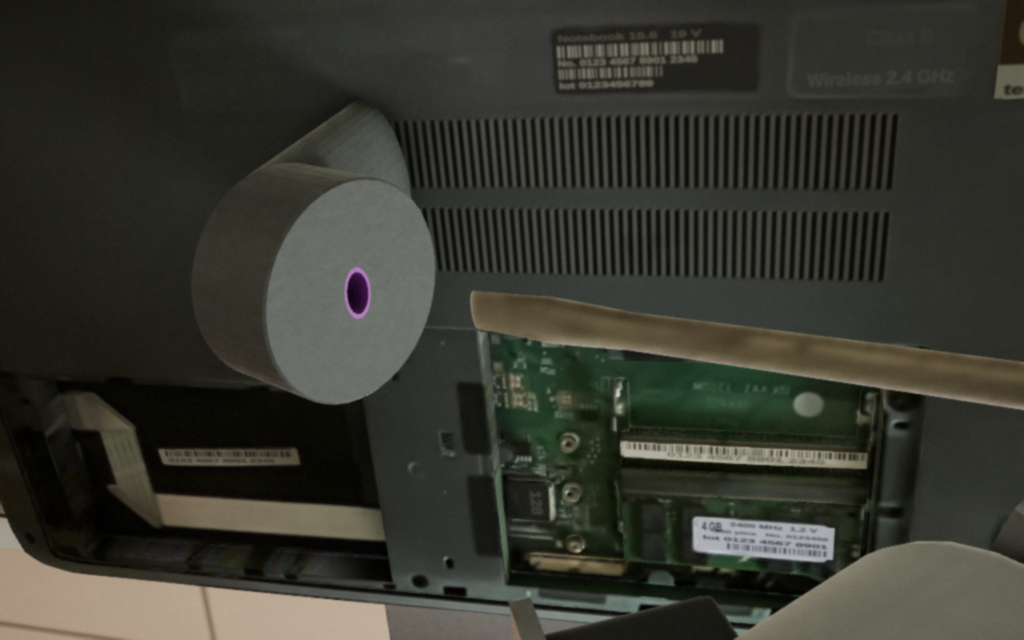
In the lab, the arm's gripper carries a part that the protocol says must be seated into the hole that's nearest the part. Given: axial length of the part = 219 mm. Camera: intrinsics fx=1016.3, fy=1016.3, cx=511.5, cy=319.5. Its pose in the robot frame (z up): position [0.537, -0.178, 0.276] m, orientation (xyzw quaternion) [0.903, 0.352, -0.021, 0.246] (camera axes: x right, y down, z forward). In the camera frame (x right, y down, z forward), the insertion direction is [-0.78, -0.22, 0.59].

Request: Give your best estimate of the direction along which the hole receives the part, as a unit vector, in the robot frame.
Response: [-0.65, -0.62, -0.44]
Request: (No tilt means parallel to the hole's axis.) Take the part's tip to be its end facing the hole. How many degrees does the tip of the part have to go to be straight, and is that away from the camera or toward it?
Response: 3.7°, away from the camera
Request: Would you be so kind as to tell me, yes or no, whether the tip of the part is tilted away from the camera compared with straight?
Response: No
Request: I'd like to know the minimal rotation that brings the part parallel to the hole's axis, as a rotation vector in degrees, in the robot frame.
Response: [6, -4, -3]
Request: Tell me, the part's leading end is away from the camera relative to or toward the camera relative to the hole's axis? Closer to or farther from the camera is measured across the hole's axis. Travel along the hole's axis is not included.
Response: toward
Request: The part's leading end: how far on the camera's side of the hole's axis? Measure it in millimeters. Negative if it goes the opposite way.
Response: 2.9
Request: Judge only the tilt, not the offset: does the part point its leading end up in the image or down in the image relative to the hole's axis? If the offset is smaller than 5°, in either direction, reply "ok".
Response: down
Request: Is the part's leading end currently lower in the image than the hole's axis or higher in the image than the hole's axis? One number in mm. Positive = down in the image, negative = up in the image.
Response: -3.2
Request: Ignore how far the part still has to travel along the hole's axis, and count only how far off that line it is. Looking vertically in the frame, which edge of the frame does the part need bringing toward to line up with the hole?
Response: The bottom edge
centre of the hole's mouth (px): [357, 293]
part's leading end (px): [473, 309]
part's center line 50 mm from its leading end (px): [727, 342]
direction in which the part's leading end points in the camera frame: [-0.84, -0.11, 0.53]
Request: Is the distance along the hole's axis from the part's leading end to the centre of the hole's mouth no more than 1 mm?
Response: no
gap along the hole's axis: 33.1 mm
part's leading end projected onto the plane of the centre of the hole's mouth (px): [352, 275]
